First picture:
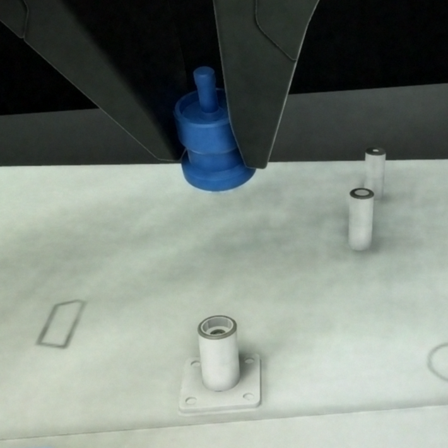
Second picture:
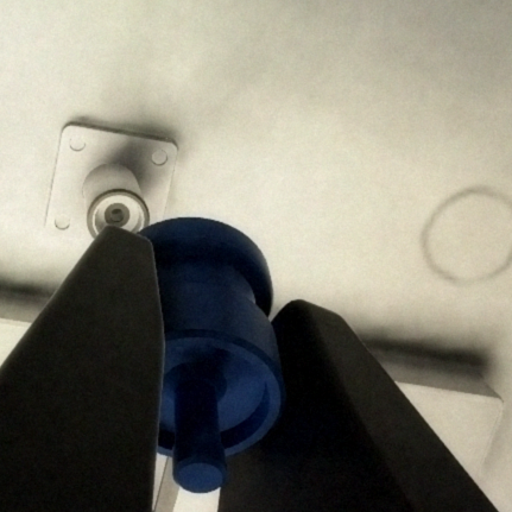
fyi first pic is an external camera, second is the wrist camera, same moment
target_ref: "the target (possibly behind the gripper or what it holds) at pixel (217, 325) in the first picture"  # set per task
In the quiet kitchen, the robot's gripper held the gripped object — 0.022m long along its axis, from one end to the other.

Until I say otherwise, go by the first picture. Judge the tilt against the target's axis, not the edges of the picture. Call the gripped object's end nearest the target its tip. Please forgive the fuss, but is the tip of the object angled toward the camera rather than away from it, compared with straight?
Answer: No
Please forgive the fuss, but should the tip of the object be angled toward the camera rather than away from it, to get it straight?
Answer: Yes
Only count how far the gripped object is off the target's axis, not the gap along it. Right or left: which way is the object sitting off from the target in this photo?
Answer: right
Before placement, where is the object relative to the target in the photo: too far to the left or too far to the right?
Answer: It's too far to the right.
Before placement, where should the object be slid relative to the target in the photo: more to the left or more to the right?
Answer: It should be slid more to the left.
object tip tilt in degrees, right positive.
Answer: 5
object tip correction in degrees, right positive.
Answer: -5
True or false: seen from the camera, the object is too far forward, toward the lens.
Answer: False
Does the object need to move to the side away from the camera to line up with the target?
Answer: No
